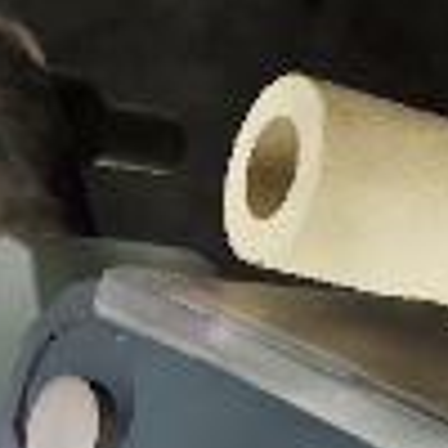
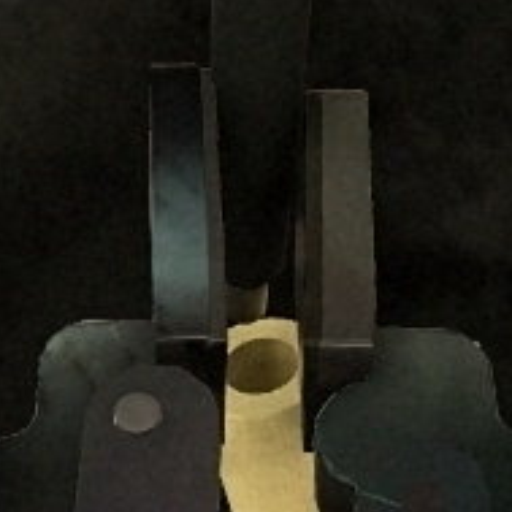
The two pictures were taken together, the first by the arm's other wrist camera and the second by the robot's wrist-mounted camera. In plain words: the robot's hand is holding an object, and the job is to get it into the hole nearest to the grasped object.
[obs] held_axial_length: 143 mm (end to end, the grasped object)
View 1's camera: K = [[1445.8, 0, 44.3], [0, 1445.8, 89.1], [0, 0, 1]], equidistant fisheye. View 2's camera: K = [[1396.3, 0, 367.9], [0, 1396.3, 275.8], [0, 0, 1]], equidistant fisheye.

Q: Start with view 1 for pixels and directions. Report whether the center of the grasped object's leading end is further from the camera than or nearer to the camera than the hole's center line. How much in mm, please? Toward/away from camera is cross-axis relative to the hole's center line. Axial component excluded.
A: Nearer, 0.4 mm

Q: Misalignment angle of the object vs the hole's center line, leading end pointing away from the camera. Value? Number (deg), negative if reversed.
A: 22

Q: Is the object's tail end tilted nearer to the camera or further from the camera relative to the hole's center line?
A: Nearer
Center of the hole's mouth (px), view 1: [271, 167]
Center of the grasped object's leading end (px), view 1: [164, 142]
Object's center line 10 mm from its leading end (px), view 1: [89, 130]
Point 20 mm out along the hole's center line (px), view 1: [92, 119]
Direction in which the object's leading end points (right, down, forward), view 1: [0.76, 0.15, 0.63]
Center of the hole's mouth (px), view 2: [260, 365]
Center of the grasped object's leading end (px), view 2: [244, 304]
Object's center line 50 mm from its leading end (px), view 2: [257, 70]
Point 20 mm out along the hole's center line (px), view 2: [233, 258]
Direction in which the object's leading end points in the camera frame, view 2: [-0.10, 0.51, 0.85]
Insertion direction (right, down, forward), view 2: [0.13, 0.75, 0.65]
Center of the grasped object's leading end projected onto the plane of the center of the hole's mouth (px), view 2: [260, 368]
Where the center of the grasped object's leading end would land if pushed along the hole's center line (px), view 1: [272, 171]
